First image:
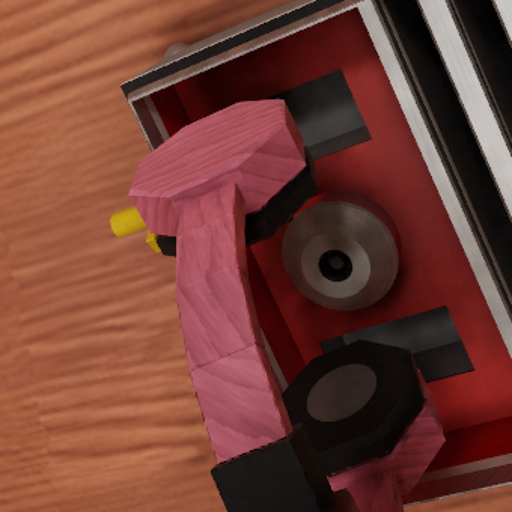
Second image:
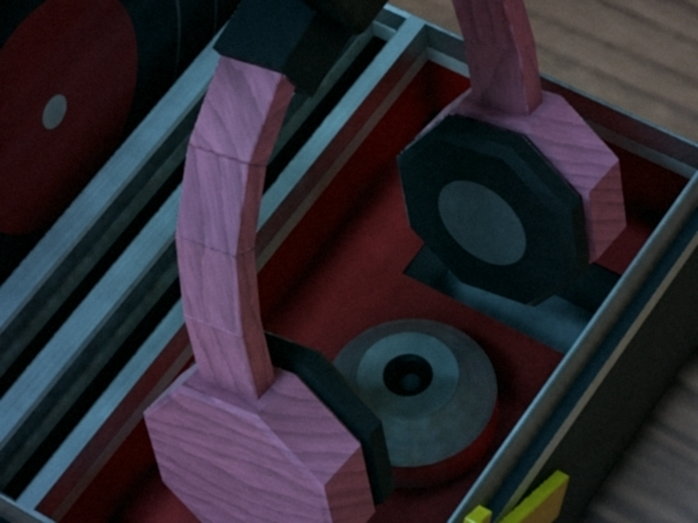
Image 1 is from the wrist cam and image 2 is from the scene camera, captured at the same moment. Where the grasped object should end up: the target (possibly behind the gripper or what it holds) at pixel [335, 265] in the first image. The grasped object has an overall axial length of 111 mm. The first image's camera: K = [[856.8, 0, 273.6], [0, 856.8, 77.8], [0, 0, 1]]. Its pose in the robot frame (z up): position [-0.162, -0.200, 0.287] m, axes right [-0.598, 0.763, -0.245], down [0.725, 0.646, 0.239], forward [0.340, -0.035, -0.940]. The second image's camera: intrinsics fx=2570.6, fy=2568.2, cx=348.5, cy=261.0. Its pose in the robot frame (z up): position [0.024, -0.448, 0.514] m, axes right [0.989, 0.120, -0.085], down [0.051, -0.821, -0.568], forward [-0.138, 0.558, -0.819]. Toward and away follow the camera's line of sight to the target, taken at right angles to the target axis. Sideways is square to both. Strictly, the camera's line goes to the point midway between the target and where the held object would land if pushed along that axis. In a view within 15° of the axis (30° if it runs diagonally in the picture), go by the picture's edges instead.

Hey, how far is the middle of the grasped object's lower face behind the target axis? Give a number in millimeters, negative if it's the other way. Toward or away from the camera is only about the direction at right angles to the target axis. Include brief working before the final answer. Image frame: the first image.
The first image: leading end at (291, 264), target at (335, 265)
The second image: leading end at (411, 392), target at (408, 375)
Let g be the gap along the axis, d the offset away from the first image's camera, and s the offset to the right in the first image
s ≈ -12.4 mm
In the first image it looks 4.7 mm out along the axis: 0.47 g + 0.88 d + 0.04 s = 4.7
In the second image it looks 0.2 mm across the axis (right is positive): 1.0 d - 0.08 s = 0.2
Solving: g = 12.5 mm, d = -0.8 mm
=> -0.8
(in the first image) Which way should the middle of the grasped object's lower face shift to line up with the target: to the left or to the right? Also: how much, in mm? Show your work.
Leading end at (291, 264), target at (335, 265)
Gap along the axis ≈ 12.5 mm
Pushed straight on, it lands at (300, 246)
Its miss has a component of 39.5 px to the left
Scale that way ≈ 3.2 px/mm
Offset = 39.5 / 3.2 = 12.3 mm
=> right, 12.3 mm
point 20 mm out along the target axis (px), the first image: (323, 296)
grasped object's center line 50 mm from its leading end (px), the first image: (298, 369)
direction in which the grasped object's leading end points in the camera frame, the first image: [-0.01, -0.31, 0.95]
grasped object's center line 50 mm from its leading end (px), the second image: (375, 209)
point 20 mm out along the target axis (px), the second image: (401, 324)
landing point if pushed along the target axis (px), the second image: (415, 423)
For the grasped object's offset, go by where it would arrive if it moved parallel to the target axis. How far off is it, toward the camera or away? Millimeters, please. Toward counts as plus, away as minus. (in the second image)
+12.4 mm
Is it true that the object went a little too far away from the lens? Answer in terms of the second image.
No
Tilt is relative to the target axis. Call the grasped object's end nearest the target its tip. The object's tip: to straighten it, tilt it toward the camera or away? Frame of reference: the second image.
Away, by 15°.
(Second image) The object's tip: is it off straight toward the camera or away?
Toward, by 15°.
